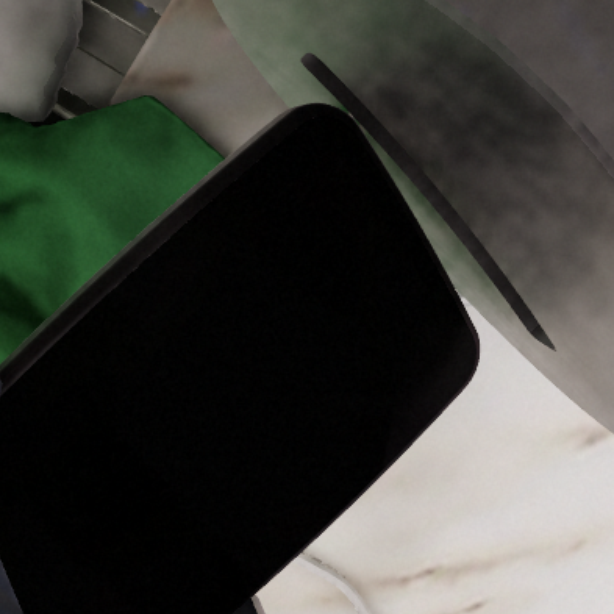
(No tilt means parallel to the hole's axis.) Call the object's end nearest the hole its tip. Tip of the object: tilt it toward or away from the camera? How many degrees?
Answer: Toward, 17°
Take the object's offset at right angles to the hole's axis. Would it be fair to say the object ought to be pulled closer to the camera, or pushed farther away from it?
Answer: pulled
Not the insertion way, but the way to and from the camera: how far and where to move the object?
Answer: 12.2 mm closer to the camera
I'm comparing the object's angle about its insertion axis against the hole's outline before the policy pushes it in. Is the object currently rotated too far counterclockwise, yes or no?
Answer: No.
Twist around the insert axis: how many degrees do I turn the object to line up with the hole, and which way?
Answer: 10°, counterclockwise
